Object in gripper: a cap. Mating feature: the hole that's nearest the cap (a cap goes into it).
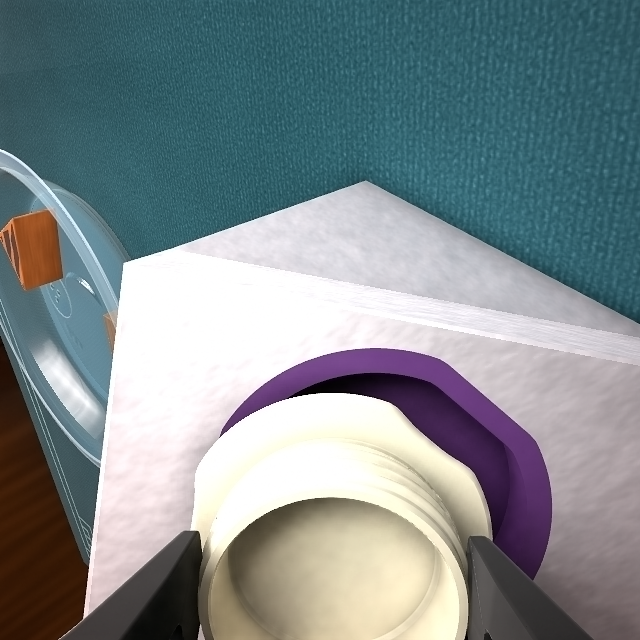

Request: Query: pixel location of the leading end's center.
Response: (334, 537)
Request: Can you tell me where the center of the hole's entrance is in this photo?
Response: (373, 517)
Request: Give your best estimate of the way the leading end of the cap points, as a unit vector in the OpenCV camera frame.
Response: [0.03, -0.20, 0.98]
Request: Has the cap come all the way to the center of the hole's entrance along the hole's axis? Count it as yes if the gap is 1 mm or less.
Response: No
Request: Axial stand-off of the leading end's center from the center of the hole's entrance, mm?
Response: 7.3 mm
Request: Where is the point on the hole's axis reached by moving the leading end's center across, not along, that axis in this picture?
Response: (375, 536)
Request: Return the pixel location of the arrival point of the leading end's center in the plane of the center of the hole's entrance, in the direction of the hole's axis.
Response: (334, 518)
